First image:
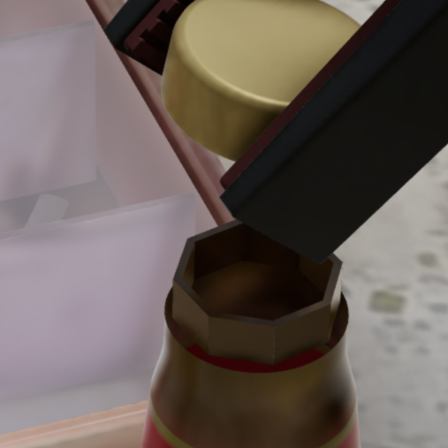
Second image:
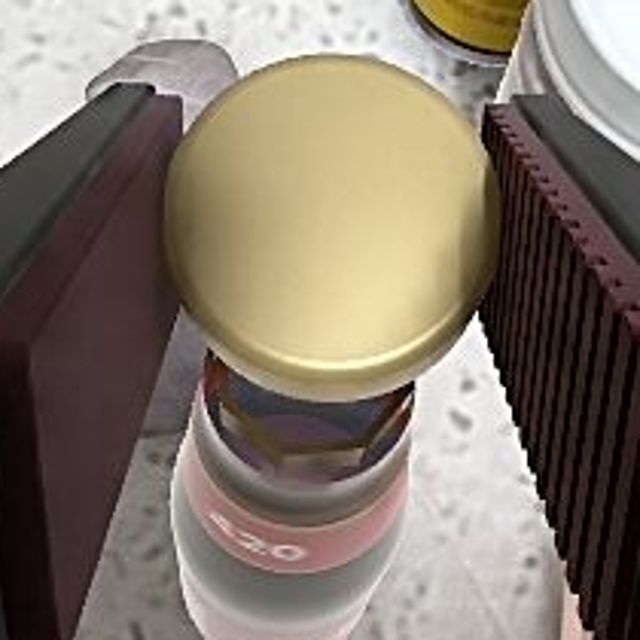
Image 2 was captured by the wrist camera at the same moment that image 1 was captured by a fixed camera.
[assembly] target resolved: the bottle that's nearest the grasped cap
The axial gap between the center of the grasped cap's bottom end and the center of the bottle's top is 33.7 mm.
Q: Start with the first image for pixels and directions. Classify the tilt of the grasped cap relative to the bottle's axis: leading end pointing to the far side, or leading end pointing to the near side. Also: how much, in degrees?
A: Near side, 1°
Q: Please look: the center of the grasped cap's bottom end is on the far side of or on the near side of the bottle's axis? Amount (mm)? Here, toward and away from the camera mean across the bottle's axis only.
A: 0 mm
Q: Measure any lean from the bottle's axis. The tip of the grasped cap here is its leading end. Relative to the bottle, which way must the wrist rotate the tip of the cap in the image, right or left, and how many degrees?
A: Right, 10 degrees
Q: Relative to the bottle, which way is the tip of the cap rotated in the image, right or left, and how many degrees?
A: Left, 10 degrees
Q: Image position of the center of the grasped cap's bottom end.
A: [265, 106]
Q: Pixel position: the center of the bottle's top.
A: [258, 270]
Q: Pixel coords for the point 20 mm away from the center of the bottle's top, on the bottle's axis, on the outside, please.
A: [262, 174]
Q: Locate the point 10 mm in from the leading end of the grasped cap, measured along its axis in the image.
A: [278, 54]
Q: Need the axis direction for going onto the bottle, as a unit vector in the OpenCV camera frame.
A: [0.01, 0.76, 0.65]
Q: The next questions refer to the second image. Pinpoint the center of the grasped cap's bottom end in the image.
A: [330, 247]
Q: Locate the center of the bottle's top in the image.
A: [314, 359]
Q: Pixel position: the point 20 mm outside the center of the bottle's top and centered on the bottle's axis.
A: [324, 300]
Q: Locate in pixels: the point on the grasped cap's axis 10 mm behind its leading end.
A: [332, 216]
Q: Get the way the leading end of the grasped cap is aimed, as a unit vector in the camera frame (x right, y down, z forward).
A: [-0.03, 0.15, 0.99]
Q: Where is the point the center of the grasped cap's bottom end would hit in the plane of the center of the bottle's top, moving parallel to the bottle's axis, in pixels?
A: [312, 358]
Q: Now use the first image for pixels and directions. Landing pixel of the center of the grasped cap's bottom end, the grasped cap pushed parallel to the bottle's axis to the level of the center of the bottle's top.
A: [258, 271]
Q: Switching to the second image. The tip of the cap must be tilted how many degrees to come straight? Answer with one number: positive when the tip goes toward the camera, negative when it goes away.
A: +9°
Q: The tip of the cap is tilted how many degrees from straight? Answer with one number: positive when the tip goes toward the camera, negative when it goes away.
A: -9°
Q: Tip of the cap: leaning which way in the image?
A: Right
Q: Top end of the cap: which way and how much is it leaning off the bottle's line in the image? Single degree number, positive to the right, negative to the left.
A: -2°
